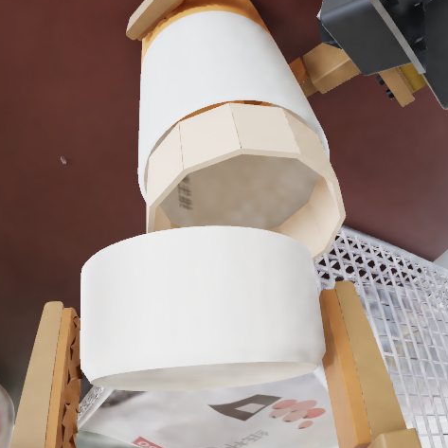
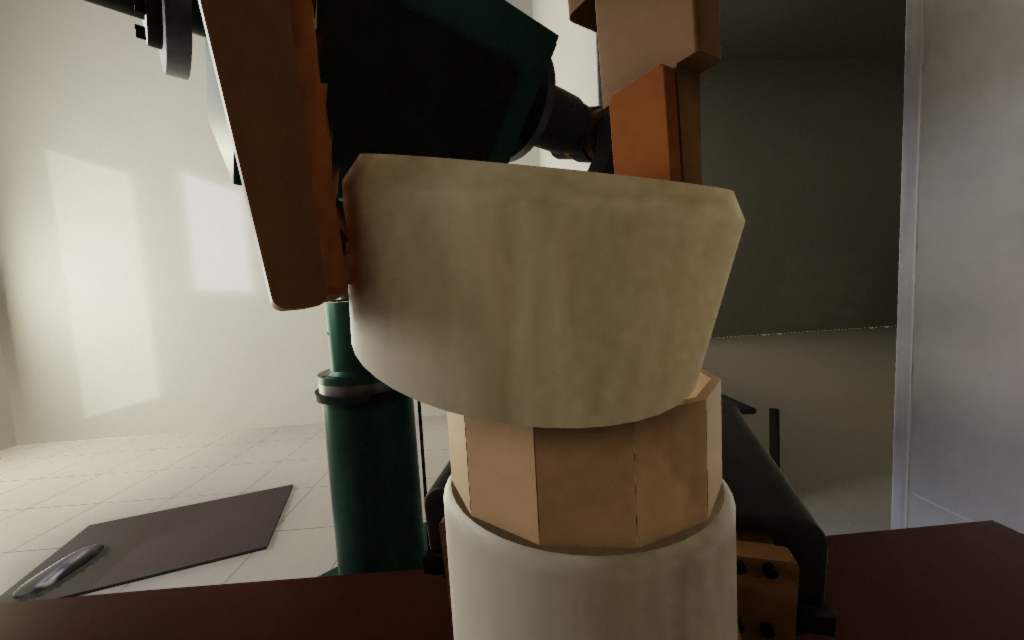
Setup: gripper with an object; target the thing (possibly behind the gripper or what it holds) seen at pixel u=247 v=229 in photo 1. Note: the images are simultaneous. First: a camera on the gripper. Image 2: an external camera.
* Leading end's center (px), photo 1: (197, 275)
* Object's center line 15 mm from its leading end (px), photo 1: (202, 341)
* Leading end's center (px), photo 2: (525, 329)
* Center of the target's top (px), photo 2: (574, 374)
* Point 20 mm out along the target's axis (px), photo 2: (570, 266)
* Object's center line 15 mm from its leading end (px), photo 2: (536, 235)
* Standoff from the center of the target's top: 0.0099 m
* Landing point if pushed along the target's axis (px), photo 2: (528, 390)
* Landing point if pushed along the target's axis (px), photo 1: (194, 242)

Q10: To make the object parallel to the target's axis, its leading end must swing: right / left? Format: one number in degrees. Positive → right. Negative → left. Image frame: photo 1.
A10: -2.9

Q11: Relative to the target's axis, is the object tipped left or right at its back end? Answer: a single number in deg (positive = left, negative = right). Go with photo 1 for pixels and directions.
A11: 2.9

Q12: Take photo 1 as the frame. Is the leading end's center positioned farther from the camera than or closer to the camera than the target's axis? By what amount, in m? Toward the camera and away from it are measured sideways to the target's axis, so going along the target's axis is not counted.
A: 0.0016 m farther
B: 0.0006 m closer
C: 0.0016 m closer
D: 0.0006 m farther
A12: A

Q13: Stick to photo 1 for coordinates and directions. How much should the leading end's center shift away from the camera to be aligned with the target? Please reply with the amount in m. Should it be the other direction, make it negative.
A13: -0.0016

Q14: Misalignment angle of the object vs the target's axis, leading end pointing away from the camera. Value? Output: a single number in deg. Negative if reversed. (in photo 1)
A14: -17.9

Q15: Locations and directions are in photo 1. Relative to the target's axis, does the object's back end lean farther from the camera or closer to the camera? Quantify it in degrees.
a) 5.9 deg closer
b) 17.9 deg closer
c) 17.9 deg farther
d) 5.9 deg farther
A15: c
